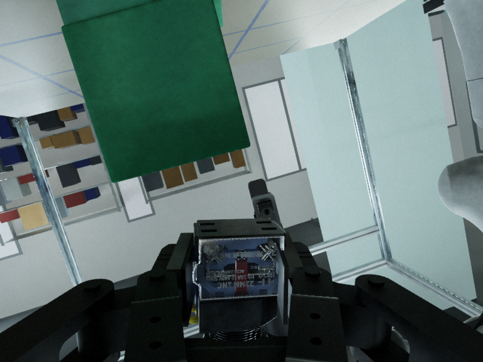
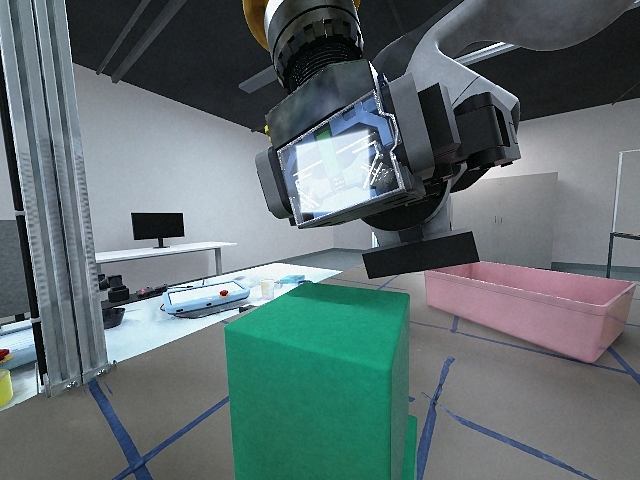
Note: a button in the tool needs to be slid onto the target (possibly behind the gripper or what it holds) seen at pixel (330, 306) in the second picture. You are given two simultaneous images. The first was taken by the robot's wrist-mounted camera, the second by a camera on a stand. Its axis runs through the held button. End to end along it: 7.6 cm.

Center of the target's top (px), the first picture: (189,158)
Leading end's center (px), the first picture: (237,226)
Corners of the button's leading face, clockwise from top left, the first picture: (193,219), (272,217), (288,233), (194,237)
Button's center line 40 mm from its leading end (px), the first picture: (237,319)
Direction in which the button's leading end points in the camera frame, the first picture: [0.01, -0.99, -0.13]
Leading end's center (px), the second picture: (362,213)
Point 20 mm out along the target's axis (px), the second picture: (329,248)
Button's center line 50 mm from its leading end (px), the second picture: (321,62)
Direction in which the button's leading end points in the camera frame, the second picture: [0.25, 0.97, -0.04]
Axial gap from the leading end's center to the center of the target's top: 31.2 mm
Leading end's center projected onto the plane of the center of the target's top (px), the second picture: (362,310)
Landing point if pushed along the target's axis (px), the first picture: (216,151)
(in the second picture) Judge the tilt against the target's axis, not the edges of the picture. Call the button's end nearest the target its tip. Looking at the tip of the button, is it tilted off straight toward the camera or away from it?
Toward
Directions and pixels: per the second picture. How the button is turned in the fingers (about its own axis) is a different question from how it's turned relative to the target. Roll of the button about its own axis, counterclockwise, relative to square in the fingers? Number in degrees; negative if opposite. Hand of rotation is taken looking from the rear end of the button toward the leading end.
-7.2
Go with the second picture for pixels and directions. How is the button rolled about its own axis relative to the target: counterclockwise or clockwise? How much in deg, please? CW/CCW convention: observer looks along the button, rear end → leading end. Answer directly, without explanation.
Clockwise, 7.2°
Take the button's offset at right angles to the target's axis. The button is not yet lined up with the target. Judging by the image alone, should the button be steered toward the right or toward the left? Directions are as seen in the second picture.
Toward the left
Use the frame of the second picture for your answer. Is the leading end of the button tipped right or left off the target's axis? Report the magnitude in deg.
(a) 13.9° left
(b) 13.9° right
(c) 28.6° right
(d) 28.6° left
b
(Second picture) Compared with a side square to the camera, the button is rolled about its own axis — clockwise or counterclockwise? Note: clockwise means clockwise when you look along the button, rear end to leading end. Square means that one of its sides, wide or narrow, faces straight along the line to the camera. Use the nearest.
Clockwise
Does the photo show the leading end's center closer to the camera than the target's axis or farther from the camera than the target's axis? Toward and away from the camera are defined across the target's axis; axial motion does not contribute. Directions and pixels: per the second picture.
Closer
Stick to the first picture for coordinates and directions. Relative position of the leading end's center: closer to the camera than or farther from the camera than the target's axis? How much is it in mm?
Closer, 1.9 mm
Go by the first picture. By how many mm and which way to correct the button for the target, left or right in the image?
10.9 mm left
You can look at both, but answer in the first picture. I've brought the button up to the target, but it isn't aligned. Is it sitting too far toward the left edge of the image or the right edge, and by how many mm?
The right edge, 10.9 mm
